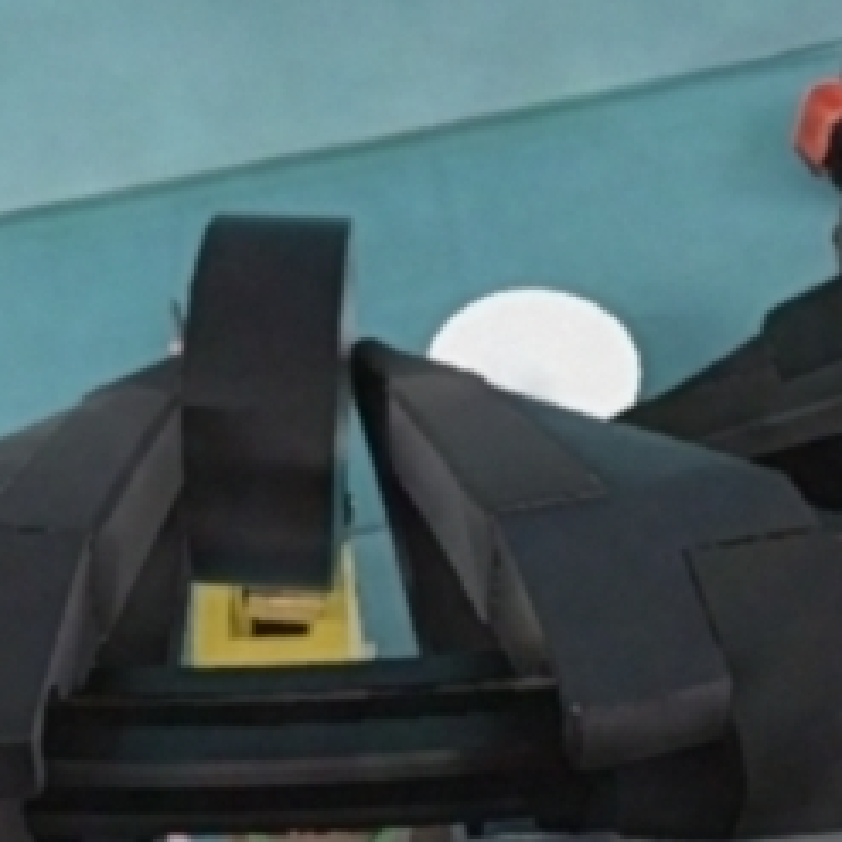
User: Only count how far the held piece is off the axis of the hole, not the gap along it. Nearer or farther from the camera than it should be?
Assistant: nearer

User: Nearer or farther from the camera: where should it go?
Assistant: farther

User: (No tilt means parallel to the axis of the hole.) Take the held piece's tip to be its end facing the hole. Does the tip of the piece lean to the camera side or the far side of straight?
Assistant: It leans to the camera side, by 3°.

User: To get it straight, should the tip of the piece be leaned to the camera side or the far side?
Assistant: Lean it 3° to the far side.

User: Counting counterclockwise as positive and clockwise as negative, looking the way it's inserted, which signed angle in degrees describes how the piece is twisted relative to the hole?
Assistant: -5°

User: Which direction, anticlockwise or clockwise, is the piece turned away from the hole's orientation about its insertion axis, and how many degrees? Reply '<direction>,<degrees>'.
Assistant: clockwise,5

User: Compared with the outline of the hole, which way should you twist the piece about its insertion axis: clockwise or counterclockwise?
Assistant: Twist it counterclockwise.

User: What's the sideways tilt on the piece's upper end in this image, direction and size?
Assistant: Right, 5°

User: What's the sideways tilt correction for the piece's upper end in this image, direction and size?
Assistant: Left, 5°

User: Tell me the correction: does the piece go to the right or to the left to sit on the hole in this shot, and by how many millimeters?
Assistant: To the left, 3.4 millimeters

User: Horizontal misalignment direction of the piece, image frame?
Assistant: right

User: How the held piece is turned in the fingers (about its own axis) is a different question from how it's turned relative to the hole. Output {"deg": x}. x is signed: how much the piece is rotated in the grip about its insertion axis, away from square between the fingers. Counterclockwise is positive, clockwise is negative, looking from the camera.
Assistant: {"deg": -7}

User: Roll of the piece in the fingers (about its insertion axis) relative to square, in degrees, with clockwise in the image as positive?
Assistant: 7°
